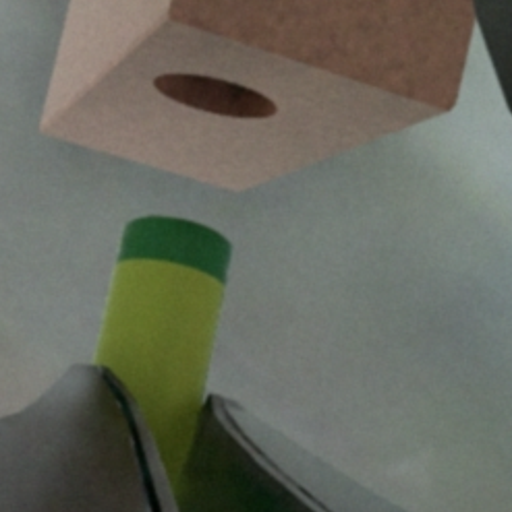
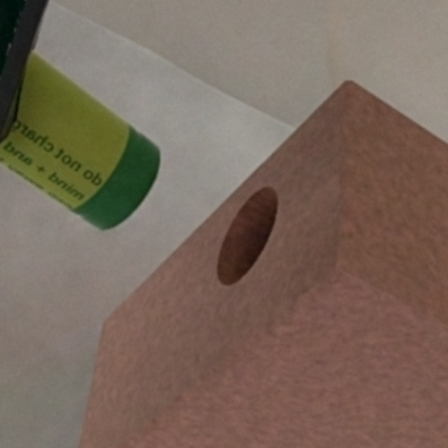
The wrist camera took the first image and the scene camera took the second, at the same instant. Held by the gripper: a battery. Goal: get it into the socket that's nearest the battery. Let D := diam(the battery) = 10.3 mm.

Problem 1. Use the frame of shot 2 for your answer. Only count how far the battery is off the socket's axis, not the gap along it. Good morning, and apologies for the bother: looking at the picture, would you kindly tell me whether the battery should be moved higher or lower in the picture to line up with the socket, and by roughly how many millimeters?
Higher, by 1.4 mm
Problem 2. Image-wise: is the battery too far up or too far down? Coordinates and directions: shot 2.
Too far down
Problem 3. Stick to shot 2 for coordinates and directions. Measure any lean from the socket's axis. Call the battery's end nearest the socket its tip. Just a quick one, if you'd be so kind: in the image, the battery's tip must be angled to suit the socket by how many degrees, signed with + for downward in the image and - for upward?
-8°
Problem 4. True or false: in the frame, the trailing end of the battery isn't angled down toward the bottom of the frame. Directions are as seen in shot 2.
True
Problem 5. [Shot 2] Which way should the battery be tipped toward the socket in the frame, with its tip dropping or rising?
rising
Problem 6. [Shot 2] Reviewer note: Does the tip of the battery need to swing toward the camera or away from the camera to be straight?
The tip needs to swing 6° toward the camera.
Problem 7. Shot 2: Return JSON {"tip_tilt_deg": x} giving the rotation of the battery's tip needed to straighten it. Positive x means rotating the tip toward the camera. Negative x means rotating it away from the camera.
{"tip_tilt_deg": 6}
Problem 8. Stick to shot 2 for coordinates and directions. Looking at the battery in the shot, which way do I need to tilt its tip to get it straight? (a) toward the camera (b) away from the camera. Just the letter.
a
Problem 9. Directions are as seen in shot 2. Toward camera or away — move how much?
1.1 mm toward the camera.
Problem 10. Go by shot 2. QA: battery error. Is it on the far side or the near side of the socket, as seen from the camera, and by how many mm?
Far side, 1.1 mm
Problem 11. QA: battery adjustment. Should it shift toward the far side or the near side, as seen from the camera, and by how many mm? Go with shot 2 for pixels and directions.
Near side, 1.1 mm
